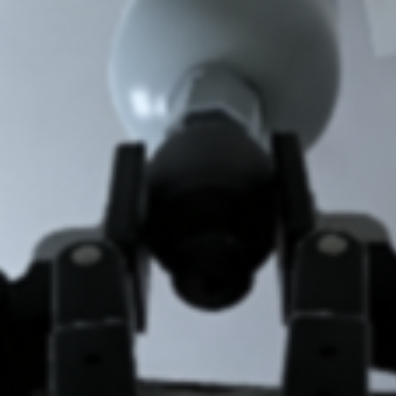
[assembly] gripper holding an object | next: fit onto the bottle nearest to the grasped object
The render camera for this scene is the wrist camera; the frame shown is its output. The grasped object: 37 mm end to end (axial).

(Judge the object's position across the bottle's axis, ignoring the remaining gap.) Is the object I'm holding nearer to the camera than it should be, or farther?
It's nearer than it should be.

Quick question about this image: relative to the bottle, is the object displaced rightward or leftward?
It's displaced rightward.

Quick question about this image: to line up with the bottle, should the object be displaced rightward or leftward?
It should be displaced leftward.

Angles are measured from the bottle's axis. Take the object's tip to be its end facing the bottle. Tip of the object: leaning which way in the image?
Left
